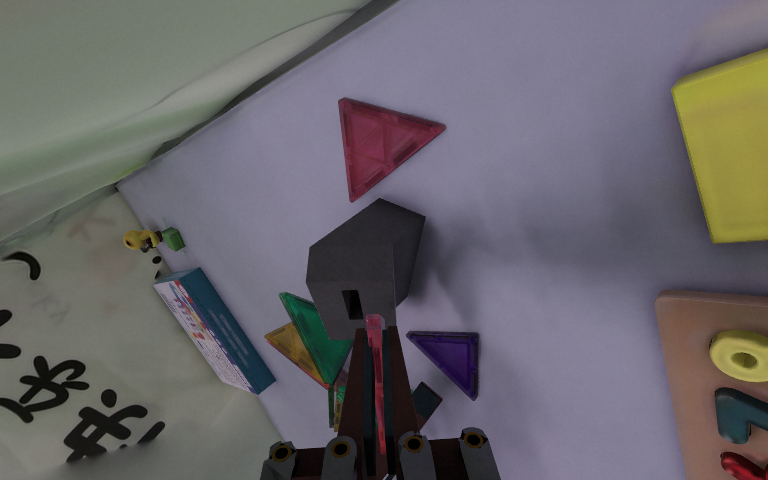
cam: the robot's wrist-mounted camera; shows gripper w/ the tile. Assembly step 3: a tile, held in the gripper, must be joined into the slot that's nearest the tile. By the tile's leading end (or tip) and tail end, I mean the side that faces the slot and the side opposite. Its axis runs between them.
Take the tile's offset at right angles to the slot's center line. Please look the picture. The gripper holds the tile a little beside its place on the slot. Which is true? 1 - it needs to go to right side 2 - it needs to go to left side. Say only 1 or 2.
2
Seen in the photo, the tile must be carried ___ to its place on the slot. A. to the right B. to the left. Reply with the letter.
B
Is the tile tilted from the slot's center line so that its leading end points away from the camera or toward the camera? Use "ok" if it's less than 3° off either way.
Away
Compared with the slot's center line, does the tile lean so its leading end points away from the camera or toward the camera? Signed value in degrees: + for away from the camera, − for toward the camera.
23
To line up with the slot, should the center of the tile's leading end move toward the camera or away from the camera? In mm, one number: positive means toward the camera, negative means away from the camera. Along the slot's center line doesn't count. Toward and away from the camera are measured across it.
-2.9
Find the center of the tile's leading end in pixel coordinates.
(379, 319)
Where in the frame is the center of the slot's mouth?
(353, 305)
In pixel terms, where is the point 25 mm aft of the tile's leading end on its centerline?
(379, 352)
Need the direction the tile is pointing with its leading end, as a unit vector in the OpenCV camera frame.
[-0.02, -0.54, 0.84]
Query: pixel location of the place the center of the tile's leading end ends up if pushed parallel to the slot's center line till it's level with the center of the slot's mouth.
(379, 304)
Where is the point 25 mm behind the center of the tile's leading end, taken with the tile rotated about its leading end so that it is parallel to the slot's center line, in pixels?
(379, 361)
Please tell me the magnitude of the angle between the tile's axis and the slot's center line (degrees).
23
